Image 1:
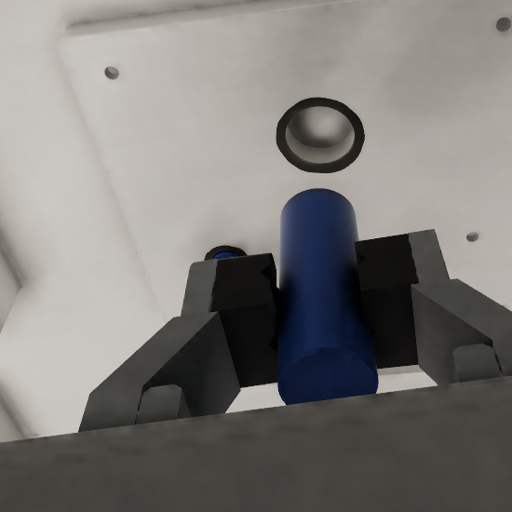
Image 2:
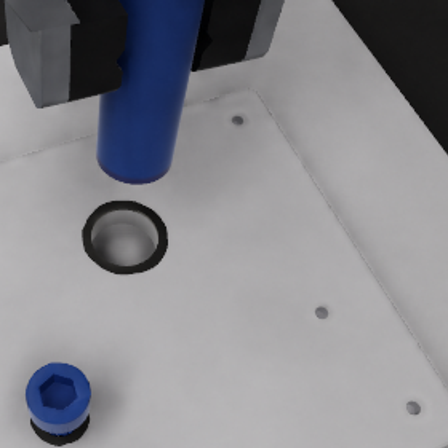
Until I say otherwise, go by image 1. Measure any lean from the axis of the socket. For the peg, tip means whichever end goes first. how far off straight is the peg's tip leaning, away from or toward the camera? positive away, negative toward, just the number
+6°

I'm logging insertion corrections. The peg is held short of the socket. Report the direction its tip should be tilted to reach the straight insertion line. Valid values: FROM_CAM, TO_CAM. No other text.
TO_CAM

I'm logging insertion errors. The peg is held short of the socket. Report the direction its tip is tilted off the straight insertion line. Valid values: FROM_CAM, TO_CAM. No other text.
FROM_CAM

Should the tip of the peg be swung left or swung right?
It should be swung right.
